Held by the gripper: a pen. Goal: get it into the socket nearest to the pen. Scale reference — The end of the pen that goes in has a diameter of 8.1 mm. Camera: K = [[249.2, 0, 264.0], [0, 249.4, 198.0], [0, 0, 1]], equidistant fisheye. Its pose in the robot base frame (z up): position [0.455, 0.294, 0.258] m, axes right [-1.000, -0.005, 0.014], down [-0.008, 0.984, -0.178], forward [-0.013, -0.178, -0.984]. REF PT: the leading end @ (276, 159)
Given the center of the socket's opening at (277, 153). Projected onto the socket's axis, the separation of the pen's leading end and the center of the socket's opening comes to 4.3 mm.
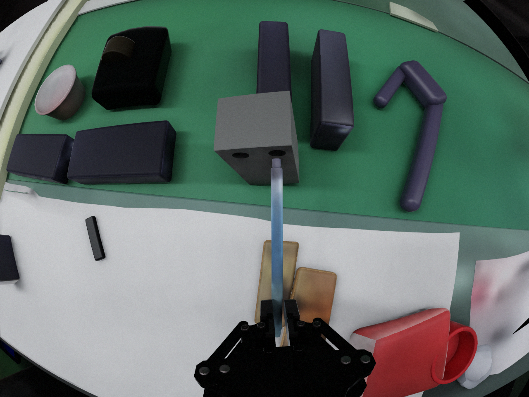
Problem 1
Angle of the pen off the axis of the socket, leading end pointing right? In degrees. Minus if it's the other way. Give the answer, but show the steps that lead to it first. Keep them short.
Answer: Leading end at (276, 159)
50 mm back along its center line: (277, 231)
If it were straight, that would be at (276, 232)
The difference has a component of 0.2 px right
At about 1.49 px/mm, that's 0.2 / 1.49 = 0.1 mm
Its rear end leans asin(0.1 / 50) = 0° that way
So: 0

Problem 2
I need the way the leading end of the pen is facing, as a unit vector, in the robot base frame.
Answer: [0.01, -0.98, 0.18]

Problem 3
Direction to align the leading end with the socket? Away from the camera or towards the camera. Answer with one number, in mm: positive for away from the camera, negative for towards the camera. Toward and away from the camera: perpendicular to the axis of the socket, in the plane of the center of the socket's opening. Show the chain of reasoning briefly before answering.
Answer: Leading end at (276, 159), socket at (277, 153)
Gap along the axis ≈ 4.3 mm
Pushed straight in, it lands at (276, 153)
Its miss has a component of 0.0 px away from the camera
Scale that way ≈ 0.5 px/mm
Offset = 0.0 / 0.5 = 0.0 mm
So: 0.0

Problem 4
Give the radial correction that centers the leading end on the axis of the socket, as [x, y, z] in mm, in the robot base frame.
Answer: [-0.5, 0.0, 0.0]

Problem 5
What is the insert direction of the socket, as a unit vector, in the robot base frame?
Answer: [0.00, -1.00, 0.00]

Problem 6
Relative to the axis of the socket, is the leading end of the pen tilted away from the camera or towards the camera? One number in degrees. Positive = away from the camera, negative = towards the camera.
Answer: -10

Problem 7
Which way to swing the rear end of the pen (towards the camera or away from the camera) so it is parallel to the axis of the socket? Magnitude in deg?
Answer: towards, 10 degrees

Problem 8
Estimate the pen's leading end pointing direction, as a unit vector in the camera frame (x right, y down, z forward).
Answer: [-0.01, -1.00, 0.00]

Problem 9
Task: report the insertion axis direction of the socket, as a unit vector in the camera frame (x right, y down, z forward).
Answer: [0.01, -0.98, 0.18]

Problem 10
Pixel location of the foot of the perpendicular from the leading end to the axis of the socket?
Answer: (277, 159)
